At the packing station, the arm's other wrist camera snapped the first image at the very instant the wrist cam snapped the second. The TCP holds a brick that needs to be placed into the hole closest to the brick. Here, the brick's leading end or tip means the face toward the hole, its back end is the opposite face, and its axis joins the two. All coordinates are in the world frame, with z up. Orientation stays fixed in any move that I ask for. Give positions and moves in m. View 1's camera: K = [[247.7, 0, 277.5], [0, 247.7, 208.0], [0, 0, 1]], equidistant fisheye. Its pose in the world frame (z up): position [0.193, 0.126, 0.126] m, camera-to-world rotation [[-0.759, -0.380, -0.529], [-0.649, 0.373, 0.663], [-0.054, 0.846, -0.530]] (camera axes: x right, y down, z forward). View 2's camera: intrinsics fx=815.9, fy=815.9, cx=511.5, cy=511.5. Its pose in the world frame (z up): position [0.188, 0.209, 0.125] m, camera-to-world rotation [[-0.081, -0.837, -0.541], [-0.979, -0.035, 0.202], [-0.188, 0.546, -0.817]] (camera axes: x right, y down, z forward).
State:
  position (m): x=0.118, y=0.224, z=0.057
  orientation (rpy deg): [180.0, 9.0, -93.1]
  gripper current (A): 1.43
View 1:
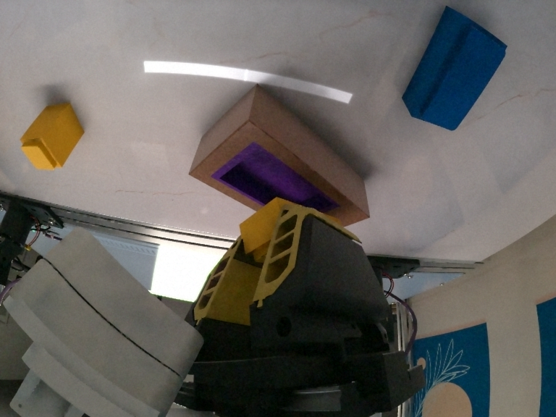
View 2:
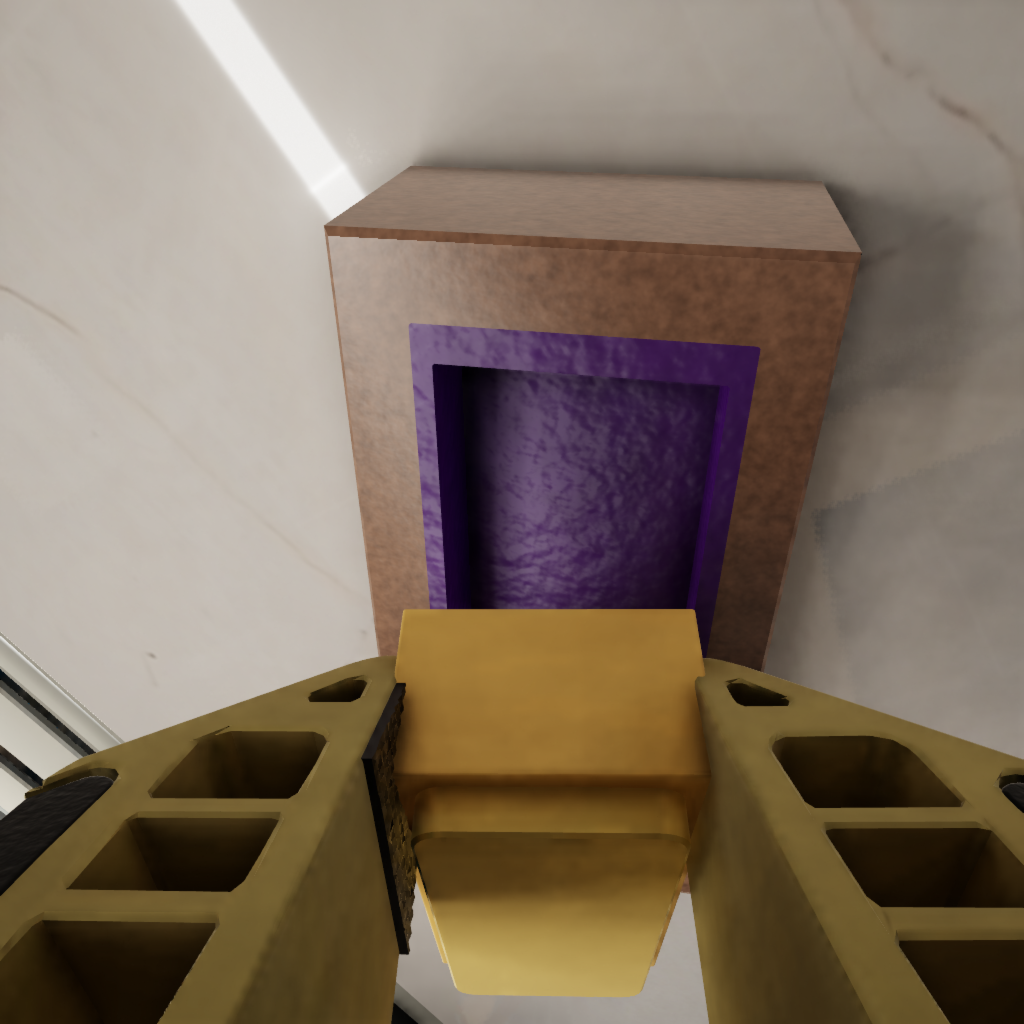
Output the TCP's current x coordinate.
0.118

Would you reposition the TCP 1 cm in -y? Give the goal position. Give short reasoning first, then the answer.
Now at x=0.118, y=0.224, z=0.057
Move by x=0.000, y=-0.010, z=0.000
x: 0.118 + 0.000 = 0.118
y: 0.224 - 0.010 = 0.214
z: 0.057 + 0.000 = 0.057
Answer: x=0.118, y=0.214, z=0.057

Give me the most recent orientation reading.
[180.0, 9.0, -93.1]

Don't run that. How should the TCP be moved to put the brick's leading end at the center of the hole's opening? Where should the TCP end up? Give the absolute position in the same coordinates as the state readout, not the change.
x=0.132, y=0.223, z=0.042
